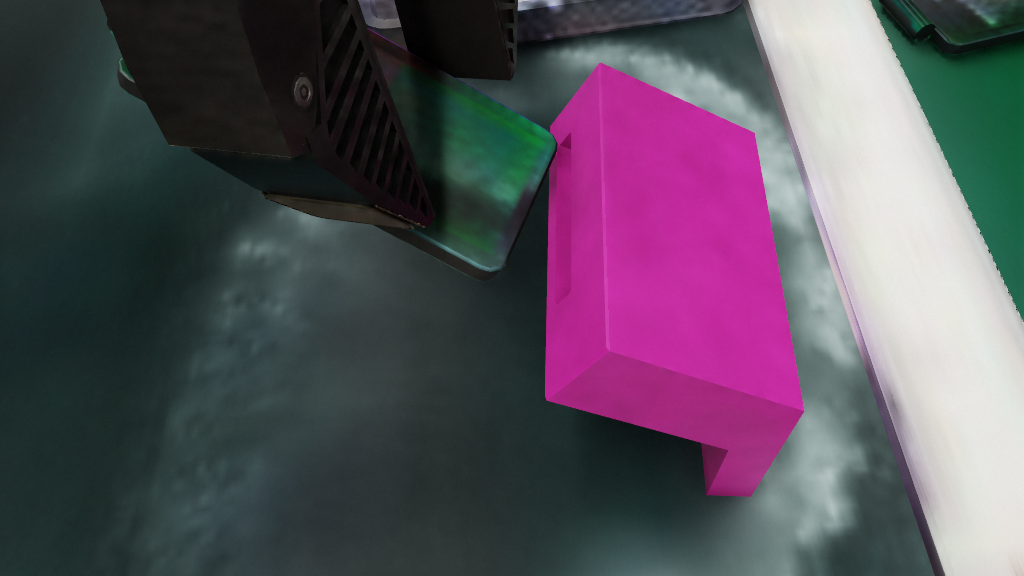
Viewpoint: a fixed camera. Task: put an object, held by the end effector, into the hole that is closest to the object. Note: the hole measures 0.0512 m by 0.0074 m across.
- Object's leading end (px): x=529, y=209
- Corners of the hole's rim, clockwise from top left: x=571, y=131, x=571, y=291, x=555, y=306, x=557, y=148
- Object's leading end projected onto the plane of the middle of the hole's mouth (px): x=561, y=221
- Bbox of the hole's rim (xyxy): [555, 131, 571, 306]
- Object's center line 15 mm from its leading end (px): x=475, y=179
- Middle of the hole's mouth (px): x=563, y=213
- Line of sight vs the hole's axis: 67°
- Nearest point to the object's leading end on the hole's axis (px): x=531, y=201

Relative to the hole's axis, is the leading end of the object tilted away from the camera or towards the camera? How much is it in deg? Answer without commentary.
Towards, 15°

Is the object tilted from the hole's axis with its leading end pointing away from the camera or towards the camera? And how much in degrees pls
Towards, 15°
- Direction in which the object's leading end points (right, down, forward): [0.87, 0.47, 0.12]

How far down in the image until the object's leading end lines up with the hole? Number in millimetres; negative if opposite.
-2
